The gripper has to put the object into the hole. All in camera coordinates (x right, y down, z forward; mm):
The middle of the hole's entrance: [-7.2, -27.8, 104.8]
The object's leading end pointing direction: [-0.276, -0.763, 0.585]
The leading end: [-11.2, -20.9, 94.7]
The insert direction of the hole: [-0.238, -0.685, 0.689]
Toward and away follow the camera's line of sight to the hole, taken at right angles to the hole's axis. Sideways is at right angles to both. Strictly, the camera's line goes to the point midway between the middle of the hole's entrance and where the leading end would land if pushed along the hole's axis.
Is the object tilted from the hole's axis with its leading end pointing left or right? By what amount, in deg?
left, 0.7°
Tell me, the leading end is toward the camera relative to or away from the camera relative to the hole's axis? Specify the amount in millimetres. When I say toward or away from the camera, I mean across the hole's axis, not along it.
toward, 4 mm
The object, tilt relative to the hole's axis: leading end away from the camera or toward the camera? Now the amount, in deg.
toward, 7.8°
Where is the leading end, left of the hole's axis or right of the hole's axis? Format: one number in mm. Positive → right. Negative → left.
-6
